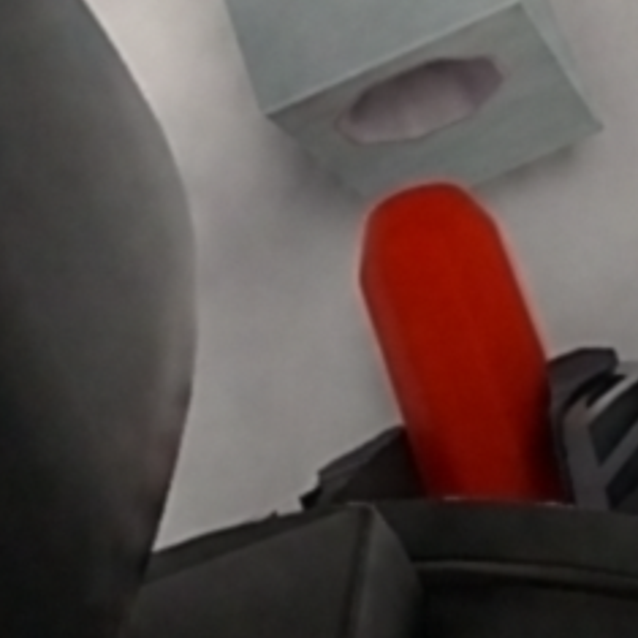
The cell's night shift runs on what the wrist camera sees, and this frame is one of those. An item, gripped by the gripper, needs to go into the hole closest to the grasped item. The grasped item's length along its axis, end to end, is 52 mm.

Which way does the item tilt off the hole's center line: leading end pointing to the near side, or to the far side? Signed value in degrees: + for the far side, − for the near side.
2.6
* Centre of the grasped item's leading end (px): (414,206)
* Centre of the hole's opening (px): (422,101)
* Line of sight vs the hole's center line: 67.0°
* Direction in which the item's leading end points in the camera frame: [-0.24, -0.83, 0.51]
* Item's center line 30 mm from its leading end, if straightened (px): (498,441)
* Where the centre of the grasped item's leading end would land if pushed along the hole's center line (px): (382,119)
